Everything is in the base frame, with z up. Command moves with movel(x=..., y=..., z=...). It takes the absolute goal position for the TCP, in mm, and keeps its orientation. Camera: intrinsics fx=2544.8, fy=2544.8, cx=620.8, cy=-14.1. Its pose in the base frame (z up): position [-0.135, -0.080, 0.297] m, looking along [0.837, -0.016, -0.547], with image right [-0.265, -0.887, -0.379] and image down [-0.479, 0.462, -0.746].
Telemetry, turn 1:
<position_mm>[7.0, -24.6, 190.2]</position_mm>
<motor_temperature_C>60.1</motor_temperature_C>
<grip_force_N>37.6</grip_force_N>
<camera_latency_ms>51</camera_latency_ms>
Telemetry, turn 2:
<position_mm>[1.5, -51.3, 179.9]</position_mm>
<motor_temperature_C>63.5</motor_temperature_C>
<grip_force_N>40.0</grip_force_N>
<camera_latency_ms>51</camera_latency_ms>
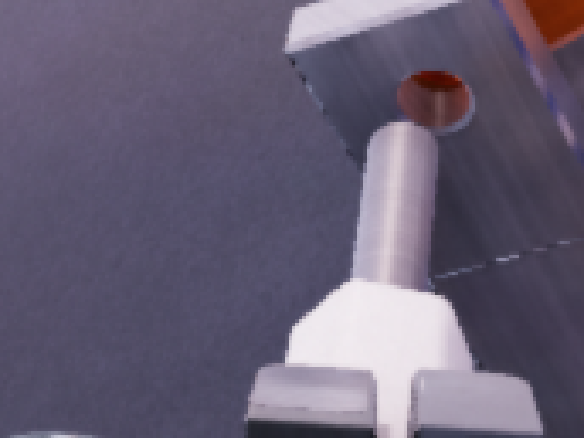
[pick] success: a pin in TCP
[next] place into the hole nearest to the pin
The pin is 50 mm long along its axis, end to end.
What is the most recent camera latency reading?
51 ms
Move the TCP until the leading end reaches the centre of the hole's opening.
movel(x=7.0, y=-54.9, z=178.9)
